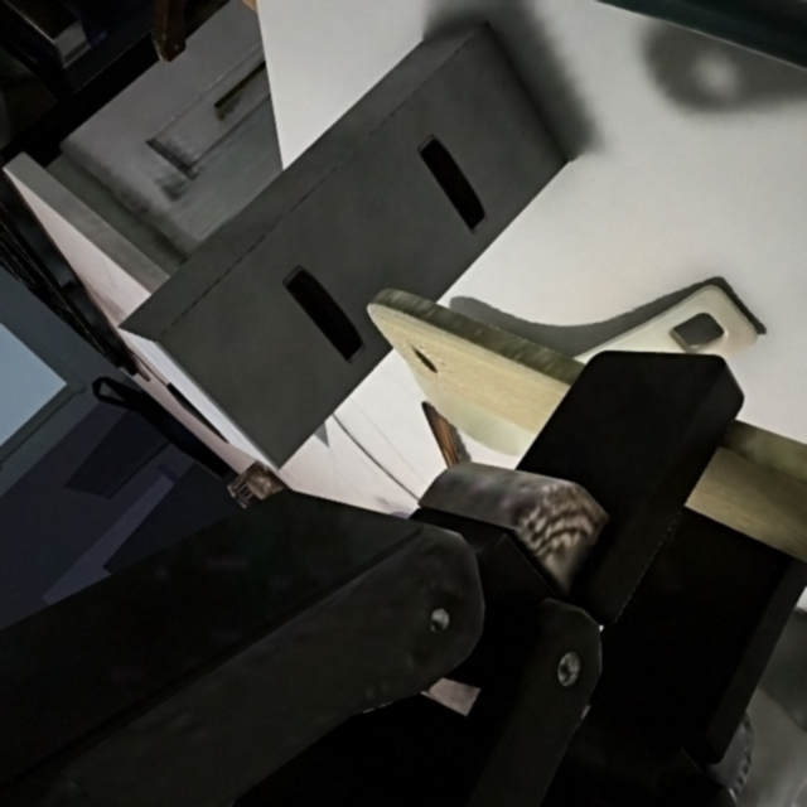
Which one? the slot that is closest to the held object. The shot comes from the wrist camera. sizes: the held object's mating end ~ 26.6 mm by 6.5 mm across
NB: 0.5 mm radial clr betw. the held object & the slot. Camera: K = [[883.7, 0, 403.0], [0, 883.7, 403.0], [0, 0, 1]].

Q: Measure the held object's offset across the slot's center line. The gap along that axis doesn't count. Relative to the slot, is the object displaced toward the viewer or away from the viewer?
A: Away from the viewer
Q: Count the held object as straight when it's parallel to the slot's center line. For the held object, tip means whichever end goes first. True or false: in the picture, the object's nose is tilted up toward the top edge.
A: True
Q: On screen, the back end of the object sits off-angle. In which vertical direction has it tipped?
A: Down
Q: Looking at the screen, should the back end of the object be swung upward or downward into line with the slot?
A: upward
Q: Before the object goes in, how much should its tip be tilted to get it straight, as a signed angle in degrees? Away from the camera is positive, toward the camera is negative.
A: -4°
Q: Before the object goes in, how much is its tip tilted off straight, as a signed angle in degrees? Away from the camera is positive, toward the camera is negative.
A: +4°
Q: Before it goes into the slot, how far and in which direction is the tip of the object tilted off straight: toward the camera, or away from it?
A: 4° away from the camera
